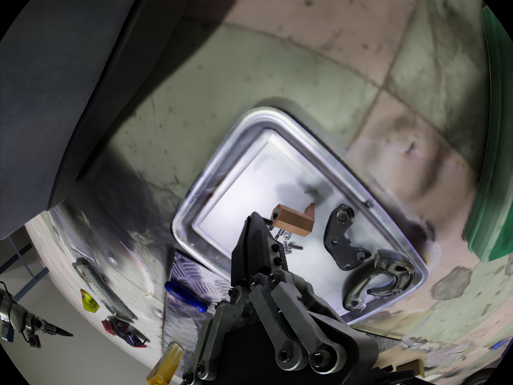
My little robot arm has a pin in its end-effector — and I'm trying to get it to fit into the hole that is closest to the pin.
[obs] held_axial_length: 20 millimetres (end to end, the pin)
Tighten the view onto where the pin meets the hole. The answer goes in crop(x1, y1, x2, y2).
crop(210, 190, 310, 290)
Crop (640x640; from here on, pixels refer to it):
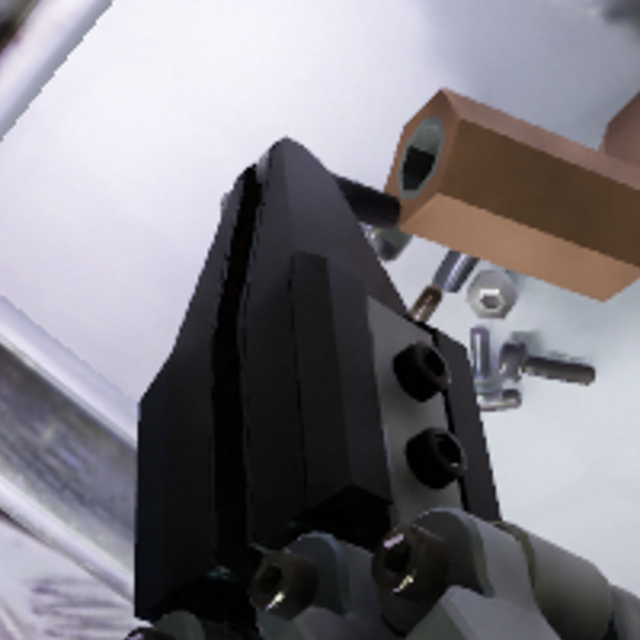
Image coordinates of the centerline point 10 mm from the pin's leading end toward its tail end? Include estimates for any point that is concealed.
x=328, y=191
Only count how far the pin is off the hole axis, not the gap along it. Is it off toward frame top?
No
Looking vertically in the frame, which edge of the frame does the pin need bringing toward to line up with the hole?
The top edge
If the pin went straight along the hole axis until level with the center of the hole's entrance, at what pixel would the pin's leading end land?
x=412, y=222
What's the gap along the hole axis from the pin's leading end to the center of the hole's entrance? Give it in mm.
3.2 mm
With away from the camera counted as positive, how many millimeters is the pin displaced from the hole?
-5.0 mm
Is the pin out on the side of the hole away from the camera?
No
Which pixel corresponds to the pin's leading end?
x=390, y=214
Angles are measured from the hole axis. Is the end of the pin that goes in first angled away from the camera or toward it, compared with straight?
away
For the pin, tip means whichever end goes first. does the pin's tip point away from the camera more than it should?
yes
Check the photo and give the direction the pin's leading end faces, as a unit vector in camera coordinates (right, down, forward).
[0.79, 0.36, 0.49]
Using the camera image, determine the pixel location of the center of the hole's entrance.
x=420, y=157
